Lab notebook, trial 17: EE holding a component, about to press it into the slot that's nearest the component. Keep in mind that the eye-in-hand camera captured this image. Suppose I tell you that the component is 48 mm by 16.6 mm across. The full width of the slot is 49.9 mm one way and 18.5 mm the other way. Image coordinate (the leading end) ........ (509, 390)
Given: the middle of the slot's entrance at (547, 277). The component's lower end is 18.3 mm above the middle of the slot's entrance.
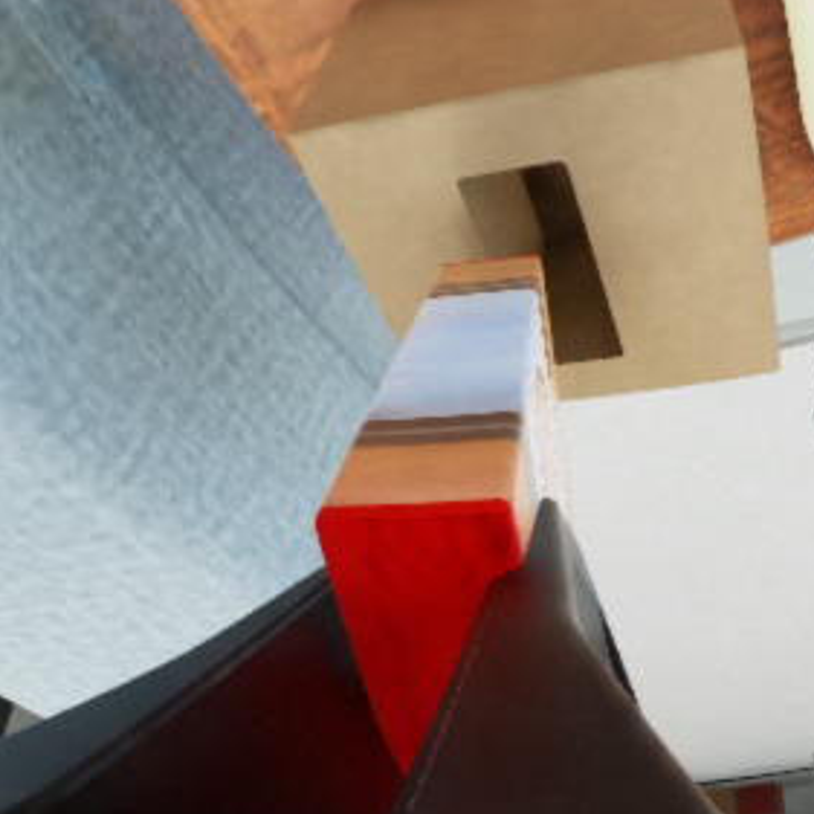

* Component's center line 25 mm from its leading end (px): (498, 462)
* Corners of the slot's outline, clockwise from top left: (454, 179), (565, 160), (625, 356), (534, 367)
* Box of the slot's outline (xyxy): [454, 160, 625, 367]
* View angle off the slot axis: 46°
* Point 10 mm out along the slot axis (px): (544, 319)
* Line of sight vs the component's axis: 25°
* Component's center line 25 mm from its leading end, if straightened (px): (497, 518)
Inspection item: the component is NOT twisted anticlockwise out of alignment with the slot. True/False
True
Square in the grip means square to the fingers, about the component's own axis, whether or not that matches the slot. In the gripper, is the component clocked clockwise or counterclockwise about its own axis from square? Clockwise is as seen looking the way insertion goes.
Clockwise
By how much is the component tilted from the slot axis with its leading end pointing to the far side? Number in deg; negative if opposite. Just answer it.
28
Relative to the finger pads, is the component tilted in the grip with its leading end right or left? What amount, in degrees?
0°
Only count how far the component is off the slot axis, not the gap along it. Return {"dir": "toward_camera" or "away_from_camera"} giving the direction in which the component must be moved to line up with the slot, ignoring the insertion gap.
{"dir": "toward_camera"}
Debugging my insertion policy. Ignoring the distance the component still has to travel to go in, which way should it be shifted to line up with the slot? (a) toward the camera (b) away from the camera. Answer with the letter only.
a
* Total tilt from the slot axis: 28°
